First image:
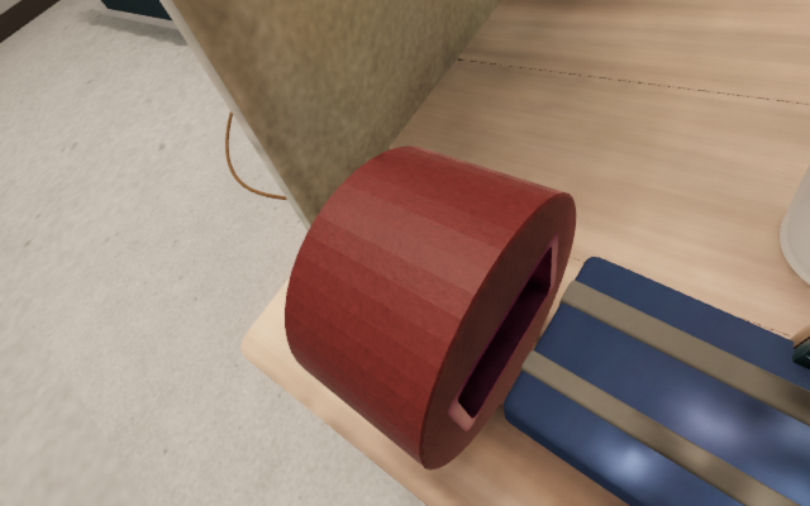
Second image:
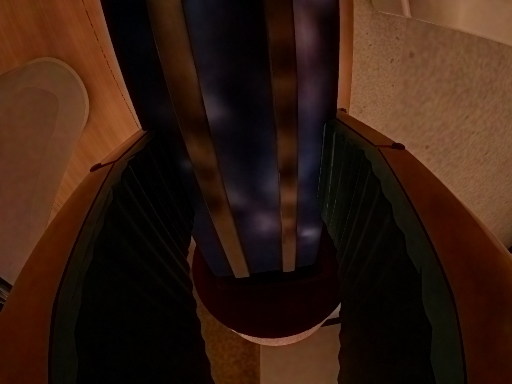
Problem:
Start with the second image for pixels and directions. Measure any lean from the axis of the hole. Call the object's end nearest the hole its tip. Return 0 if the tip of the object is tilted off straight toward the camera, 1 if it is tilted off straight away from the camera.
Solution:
0

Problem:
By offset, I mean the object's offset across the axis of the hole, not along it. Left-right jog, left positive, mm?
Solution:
-4.4 mm
